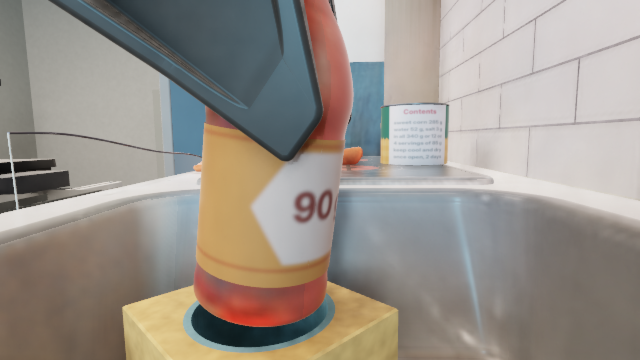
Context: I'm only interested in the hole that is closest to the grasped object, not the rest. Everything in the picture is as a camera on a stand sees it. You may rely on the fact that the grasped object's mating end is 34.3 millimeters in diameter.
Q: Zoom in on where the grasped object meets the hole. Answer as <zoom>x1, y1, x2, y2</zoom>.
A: <zoom>120, 40, 440, 360</zoom>
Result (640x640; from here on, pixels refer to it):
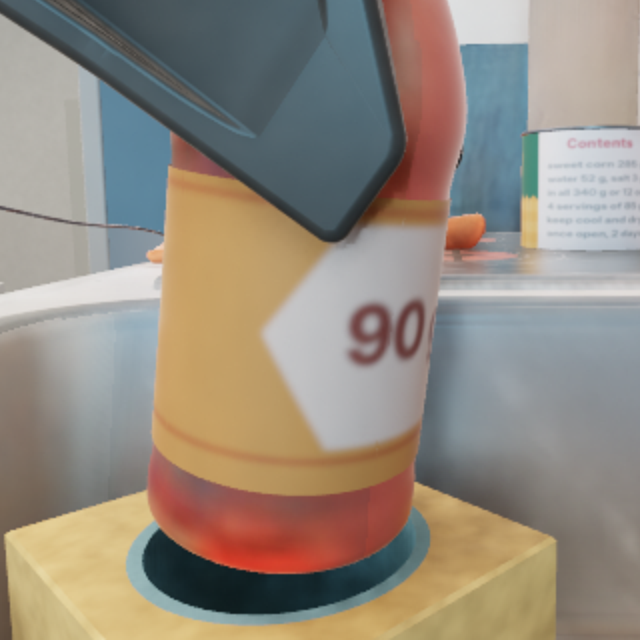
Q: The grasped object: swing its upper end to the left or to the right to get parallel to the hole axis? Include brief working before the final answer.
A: Leading end at (281, 505)
30 mm back along its center line: (303, 283)
If it were straight, that would be at (274, 280)
The difference has a component of 28.4 px to the right
At about 8.01 px/mm, that's 28.4 / 8.01 = 3.5 mm
Its upper end leans asin(3.5 / 30) = 7° that way, so its leading end points to the left
Final answer: left
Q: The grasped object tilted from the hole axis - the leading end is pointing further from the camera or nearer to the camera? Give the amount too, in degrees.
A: further, 5°
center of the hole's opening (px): (282, 536)
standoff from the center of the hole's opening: 4.5 mm
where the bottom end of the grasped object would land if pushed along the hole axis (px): (282, 537)
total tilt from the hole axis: 8°
